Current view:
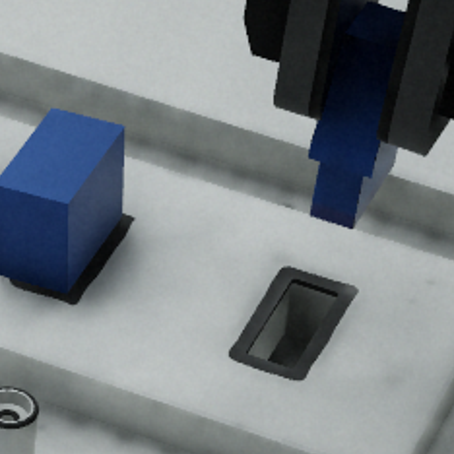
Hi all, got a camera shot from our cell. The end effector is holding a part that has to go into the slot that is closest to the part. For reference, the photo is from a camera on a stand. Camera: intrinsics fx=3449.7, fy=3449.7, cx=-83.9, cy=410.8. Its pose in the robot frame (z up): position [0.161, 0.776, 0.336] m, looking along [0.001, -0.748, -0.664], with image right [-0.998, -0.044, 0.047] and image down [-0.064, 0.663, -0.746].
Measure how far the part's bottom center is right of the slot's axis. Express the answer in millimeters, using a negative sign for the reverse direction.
+5
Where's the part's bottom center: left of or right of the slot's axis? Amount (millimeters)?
right, 5 mm
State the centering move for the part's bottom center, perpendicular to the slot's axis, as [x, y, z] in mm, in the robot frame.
[4.6, -5.3, 0.0]
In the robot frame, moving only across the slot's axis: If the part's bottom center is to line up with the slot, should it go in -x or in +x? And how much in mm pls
+x, 5 mm
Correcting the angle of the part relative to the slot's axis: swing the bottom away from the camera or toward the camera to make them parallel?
away
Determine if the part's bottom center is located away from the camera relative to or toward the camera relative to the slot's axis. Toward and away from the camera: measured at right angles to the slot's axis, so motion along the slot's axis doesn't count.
toward
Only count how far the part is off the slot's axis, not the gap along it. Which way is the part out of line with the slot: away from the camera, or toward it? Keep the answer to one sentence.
It is out of line toward the camera.
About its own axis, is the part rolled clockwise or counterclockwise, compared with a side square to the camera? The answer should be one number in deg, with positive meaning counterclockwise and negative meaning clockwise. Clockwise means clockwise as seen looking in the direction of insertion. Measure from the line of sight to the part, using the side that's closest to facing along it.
-12.5
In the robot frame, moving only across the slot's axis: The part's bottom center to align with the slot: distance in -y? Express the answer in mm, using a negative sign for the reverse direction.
+5
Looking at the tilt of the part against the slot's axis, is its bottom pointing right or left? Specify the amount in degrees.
left, 1.8°
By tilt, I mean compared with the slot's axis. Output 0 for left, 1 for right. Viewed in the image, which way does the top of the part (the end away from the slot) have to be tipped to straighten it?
0
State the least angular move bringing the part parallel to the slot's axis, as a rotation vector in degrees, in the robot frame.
[-3, 2, 0]
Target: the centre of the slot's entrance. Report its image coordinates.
[293, 322]
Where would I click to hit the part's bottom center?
[352, 189]
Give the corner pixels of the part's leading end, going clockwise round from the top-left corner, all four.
[352, 150], [394, 164], [352, 229], [309, 215]
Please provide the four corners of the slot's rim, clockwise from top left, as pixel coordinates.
[292, 277], [340, 293], [293, 369], [244, 353]
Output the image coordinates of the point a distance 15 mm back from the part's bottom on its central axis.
[370, 99]
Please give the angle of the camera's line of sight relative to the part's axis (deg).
56.4°
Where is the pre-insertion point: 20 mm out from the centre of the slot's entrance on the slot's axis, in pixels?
[309, 214]
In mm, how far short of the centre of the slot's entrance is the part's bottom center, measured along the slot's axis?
29 mm
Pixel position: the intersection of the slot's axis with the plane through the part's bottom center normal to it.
[317, 164]
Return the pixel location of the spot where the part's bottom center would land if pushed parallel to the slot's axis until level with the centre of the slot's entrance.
[326, 348]
